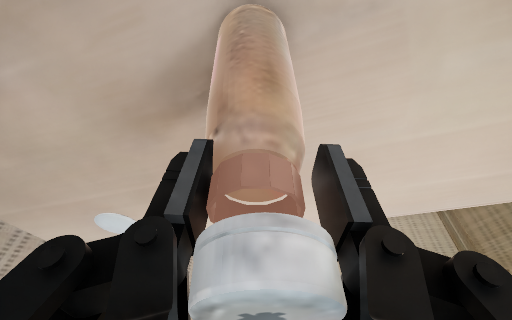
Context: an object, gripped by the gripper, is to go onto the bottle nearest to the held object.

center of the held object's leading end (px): (264, 251)
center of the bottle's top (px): (255, 215)
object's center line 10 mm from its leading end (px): (264, 287)
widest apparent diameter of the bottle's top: 99 px
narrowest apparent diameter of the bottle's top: 51 px
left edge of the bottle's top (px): (206, 214)
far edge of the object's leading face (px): (263, 278)
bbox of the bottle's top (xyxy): [206, 186, 304, 237]
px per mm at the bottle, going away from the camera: 1.4

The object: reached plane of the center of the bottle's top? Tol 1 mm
no
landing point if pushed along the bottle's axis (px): (263, 209)

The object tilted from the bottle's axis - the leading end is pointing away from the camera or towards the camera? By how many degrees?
4° away

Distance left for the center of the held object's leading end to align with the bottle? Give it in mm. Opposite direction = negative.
2.8

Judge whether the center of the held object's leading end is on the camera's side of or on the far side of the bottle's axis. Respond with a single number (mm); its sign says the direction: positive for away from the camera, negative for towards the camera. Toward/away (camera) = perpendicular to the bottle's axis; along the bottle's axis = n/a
-3.9
